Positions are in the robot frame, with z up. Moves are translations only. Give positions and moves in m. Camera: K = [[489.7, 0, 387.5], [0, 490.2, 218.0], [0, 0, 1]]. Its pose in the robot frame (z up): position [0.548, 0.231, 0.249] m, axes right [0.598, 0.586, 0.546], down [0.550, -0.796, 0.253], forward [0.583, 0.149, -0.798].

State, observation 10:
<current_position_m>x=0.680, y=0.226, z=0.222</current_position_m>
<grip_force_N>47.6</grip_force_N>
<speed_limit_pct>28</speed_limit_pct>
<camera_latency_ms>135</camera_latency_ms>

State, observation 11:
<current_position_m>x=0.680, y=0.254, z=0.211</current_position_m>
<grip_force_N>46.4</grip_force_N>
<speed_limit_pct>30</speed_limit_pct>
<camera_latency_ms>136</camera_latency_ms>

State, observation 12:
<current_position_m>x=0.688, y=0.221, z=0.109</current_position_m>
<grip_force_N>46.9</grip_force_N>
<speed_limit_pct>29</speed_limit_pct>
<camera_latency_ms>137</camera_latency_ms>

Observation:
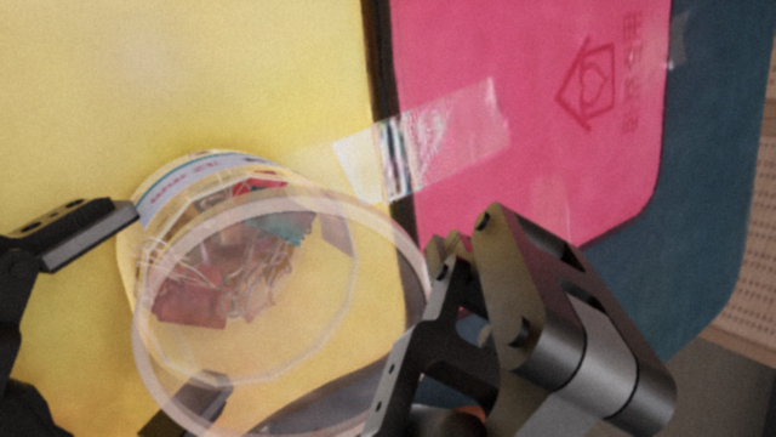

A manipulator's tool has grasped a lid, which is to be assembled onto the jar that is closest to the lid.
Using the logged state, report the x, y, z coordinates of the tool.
x=0.688, y=0.221, z=0.109
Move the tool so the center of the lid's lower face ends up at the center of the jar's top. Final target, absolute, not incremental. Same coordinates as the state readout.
x=0.689, y=0.222, z=0.072
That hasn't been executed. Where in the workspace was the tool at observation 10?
x=0.680, y=0.226, z=0.222
